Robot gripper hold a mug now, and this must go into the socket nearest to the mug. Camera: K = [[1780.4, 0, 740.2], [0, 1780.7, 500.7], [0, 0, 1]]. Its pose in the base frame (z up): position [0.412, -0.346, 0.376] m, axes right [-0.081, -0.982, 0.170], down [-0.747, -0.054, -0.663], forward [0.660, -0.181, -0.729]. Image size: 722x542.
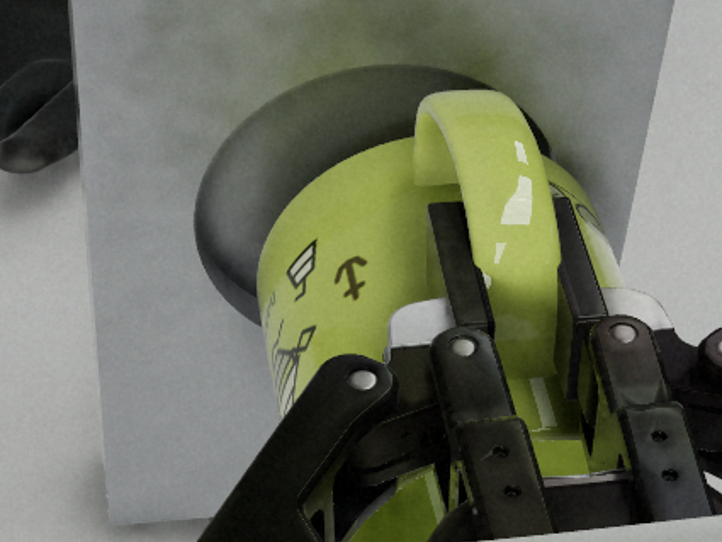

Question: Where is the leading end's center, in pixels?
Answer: (434, 273)
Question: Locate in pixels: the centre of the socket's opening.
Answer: (382, 217)
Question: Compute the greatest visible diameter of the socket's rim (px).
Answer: 369 px
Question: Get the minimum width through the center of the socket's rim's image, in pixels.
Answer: 281 px
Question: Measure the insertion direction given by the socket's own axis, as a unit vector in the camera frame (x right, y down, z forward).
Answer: [-0.30, -0.74, 0.60]
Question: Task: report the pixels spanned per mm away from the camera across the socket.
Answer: 3.3
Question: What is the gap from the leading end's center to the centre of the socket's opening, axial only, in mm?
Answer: 2.7 mm
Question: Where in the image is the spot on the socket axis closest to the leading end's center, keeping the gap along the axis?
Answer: (384, 225)
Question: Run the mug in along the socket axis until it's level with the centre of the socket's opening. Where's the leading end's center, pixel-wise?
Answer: (432, 266)
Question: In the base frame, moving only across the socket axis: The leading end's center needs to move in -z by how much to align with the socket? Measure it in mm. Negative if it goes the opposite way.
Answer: -15.9
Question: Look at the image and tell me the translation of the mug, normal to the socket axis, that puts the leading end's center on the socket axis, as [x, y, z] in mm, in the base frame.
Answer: [-2.7, 11.9, 15.9]
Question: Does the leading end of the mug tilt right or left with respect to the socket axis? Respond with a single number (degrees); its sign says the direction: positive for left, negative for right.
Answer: -0.4
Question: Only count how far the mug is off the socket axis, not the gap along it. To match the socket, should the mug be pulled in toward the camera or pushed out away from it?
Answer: Pulled in
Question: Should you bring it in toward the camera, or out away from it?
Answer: In toward the camera
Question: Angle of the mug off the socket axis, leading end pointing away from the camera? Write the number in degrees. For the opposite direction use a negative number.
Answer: 0.4
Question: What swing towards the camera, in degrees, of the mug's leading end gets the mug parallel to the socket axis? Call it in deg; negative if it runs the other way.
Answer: 0.4
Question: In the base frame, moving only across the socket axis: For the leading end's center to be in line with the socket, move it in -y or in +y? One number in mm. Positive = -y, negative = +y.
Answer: -11.9
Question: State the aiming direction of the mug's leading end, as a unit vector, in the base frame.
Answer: [0.98, 0.21, 0.00]
